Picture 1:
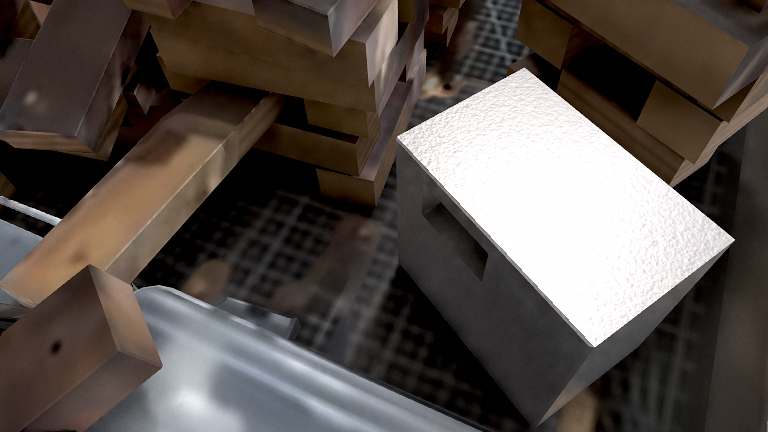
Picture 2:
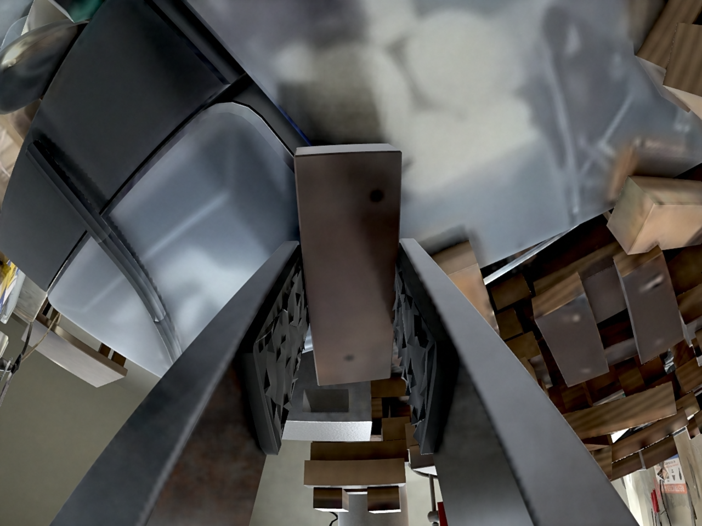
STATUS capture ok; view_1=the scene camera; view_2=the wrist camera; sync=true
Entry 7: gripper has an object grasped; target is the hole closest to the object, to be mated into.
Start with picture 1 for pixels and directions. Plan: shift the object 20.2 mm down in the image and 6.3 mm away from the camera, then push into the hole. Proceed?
Not yet. Tilt the object's rear end 8° up in the image and 15° toward the camera, pivoting on its leading end. Turn it 7° clockwise, as seen from its rear end. Then make that move, and slide it straight in.

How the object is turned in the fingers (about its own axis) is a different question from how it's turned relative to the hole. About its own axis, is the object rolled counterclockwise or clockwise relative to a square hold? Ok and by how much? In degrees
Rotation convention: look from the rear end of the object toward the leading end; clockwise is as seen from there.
Counterclockwise, 7°
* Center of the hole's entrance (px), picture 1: [452, 232]
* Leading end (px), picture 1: [126, 313]
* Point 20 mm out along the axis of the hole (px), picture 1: [382, 276]
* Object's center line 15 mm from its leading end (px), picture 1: [63, 363]
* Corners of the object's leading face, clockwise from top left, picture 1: [88, 262], [131, 285], [165, 367], [119, 349]
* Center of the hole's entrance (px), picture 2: [325, 400]
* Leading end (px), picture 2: [352, 369]
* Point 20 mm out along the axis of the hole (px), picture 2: [322, 385]
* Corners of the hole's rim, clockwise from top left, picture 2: [303, 388], [348, 389], [348, 412], [302, 412]
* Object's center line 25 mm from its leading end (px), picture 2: [350, 305]
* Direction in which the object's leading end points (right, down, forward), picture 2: [0.02, 0.88, 0.47]
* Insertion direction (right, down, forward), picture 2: [0.02, 0.70, 0.71]
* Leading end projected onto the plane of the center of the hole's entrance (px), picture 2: [354, 428]
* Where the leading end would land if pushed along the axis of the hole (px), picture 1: [416, 151]
